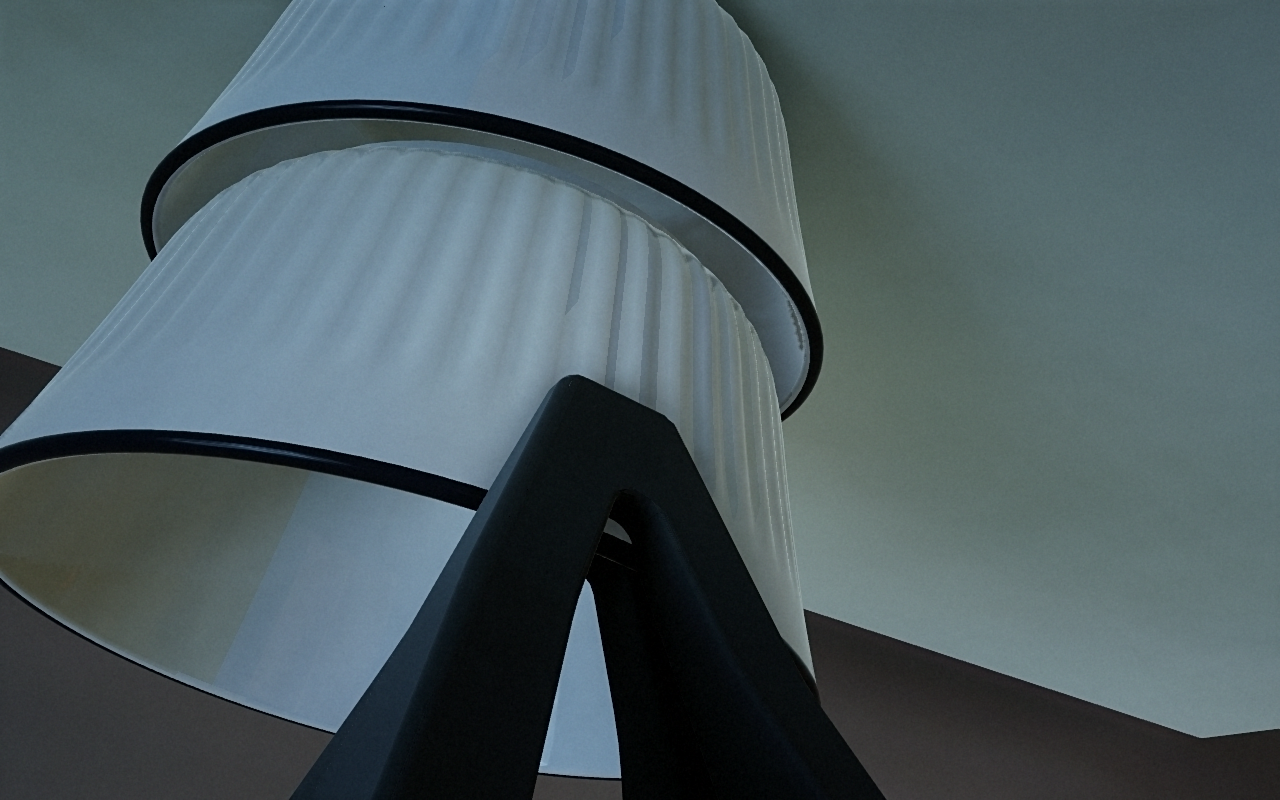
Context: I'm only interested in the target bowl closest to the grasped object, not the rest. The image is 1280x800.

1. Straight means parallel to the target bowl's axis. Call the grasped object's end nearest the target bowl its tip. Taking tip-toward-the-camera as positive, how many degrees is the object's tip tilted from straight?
-4 degrees
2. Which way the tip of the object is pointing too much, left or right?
It points too much to the right.
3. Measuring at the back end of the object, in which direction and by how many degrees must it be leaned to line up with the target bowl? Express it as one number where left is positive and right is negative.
-2°
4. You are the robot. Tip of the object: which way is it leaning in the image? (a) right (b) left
a
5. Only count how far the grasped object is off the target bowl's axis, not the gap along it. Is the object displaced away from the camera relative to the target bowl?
No
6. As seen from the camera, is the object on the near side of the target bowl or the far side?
near
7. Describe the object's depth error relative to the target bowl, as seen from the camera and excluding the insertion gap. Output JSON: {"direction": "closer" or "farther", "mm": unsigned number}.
{"direction": "closer", "mm": 17.6}
